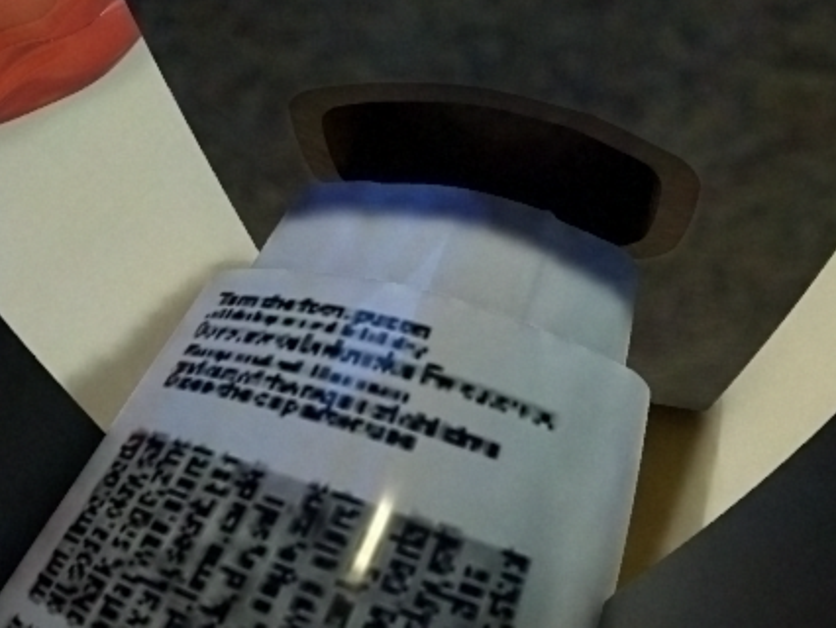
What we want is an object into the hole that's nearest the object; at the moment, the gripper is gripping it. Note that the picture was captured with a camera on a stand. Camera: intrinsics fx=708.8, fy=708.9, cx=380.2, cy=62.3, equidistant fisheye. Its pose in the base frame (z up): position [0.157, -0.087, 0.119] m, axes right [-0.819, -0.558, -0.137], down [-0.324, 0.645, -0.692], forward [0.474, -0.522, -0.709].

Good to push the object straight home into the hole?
No. Tilt the object's tail end 12.8° further from the camera, pivoting on its leading end. Then push it straight in.
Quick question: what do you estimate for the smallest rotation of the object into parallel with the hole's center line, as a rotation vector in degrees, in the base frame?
[-12, -3, -1]
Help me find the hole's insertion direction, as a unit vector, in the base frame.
[0.25, -0.97, 0.00]
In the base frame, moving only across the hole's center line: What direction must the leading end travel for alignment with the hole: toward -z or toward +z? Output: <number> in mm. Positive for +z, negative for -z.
-0.3
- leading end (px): (458,267)
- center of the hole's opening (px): (485,180)
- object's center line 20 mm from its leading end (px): (400,417)
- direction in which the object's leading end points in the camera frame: [0.34, -0.54, 0.77]
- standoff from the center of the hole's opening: 12.4 mm
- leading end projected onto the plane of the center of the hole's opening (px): (486,179)
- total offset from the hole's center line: 0.3 mm
